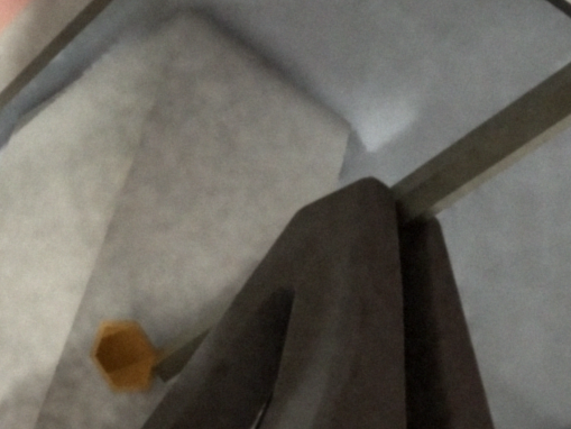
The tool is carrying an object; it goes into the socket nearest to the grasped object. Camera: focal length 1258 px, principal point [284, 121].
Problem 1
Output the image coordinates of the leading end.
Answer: [167, 366]

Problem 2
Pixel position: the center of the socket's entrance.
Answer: [125, 355]

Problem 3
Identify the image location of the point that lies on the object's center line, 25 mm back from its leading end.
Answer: [288, 287]

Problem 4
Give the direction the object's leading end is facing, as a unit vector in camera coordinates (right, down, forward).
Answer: [-0.64, 0.50, 0.58]

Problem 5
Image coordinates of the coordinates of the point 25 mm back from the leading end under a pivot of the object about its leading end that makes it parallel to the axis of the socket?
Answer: [288, 323]

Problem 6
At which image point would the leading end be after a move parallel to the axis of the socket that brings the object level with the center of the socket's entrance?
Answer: [165, 367]

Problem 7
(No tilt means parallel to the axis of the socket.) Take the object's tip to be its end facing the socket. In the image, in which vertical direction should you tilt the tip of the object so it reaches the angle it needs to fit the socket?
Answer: Up

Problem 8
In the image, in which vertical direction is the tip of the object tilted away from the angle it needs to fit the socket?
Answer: Down

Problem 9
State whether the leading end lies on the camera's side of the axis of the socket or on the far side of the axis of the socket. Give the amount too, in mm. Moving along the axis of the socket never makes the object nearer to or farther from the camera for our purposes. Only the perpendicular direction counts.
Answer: 5.4 mm to the far side

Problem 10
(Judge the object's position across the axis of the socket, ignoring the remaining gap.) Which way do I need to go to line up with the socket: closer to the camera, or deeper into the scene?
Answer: Closer to the camera.

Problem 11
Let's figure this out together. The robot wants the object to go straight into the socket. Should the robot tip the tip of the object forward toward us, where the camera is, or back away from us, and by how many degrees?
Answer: Back away from us, 5.8 degrees.

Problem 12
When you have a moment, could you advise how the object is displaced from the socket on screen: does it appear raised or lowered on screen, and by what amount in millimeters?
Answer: Lowered, 3.2 mm

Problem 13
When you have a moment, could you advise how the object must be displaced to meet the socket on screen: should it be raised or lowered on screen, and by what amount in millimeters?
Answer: Raised, 3.2 mm
